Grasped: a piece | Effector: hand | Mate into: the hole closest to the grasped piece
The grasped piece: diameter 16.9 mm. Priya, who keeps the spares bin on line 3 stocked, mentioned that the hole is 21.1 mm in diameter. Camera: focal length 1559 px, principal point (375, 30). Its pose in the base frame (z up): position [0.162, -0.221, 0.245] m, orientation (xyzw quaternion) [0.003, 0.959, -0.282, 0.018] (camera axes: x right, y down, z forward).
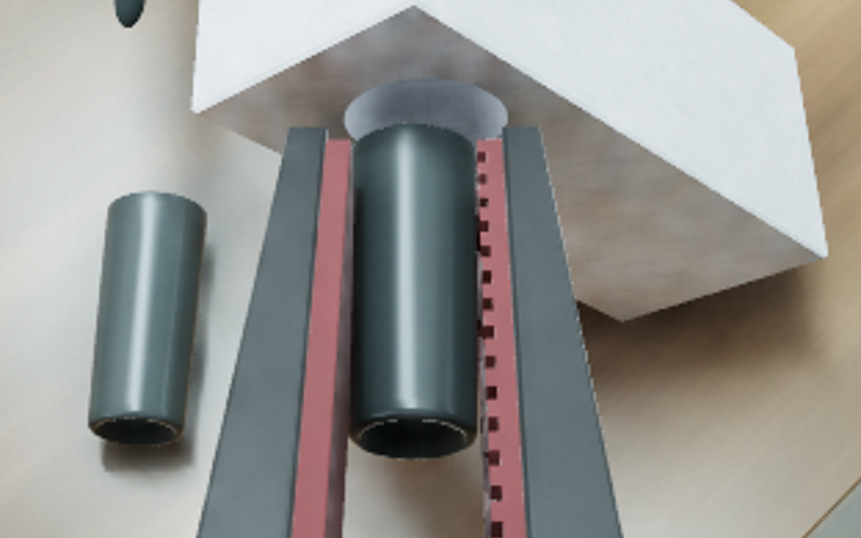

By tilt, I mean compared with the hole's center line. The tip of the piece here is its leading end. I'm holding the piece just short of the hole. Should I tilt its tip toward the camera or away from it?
Toward the camera.
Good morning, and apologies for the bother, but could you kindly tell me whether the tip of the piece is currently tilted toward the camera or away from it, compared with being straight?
Away
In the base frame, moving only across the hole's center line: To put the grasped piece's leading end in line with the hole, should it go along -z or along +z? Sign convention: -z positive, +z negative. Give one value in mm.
-2.3
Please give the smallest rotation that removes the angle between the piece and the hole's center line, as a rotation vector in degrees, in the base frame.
[-2, 0, 1]
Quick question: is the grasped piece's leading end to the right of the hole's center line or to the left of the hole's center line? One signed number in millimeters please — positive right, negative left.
-1.6
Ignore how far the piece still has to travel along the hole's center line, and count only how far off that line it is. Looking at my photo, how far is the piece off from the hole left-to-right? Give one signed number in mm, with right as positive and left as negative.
-1.6 mm
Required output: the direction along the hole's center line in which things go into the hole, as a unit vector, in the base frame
[0.00, -1.00, 0.00]
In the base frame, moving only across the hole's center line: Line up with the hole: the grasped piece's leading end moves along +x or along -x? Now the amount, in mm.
-x, 1.6 mm
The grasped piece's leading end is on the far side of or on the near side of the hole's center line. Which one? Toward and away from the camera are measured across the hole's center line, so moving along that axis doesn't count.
far side
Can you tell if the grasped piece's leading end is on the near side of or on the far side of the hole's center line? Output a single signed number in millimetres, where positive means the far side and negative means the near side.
2.3
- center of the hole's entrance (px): (425, 120)
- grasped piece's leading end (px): (413, 156)
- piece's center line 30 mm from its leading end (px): (413, 376)
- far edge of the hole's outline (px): (426, 159)
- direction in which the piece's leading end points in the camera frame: [0.02, -0.82, 0.58]
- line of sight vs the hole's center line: 61°
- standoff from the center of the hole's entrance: 4.0 mm
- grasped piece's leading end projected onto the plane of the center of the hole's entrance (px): (413, 129)
